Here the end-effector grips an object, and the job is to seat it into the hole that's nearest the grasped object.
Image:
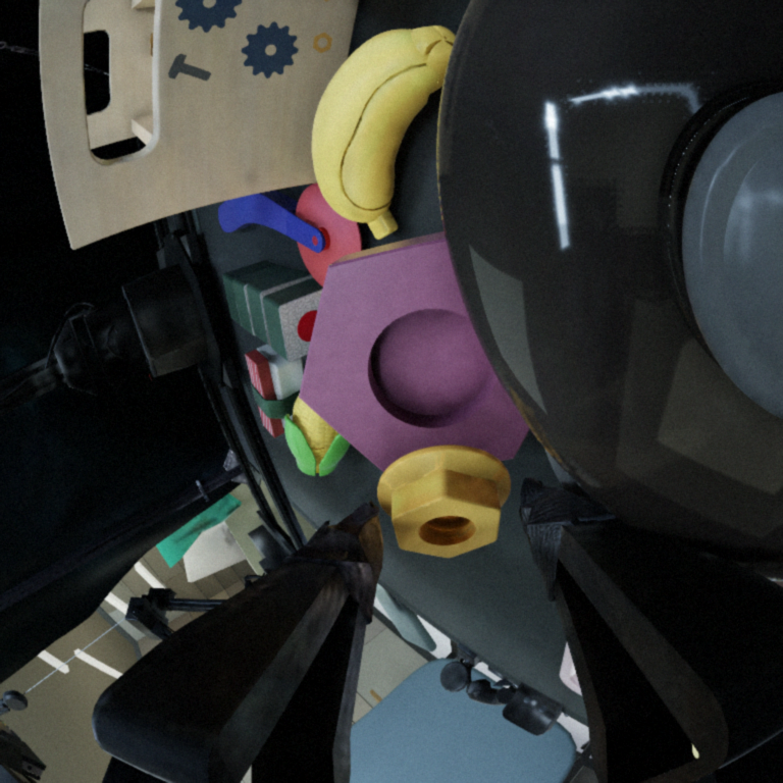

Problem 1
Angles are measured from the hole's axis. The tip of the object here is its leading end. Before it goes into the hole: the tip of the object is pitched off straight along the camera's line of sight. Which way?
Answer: Toward the lens
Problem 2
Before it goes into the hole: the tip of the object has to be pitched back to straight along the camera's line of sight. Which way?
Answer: Away from the lens
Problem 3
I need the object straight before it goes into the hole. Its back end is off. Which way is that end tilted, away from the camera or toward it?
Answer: Away from the camera.
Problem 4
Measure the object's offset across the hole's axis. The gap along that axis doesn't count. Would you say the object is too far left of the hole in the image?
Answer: No
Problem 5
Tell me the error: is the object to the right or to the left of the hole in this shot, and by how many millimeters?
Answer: To the right, 0.6 millimeters
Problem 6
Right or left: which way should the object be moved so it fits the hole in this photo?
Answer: left
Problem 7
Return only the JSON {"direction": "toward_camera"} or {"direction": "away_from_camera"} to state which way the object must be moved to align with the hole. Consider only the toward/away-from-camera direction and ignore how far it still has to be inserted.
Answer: {"direction": "toward_camera"}
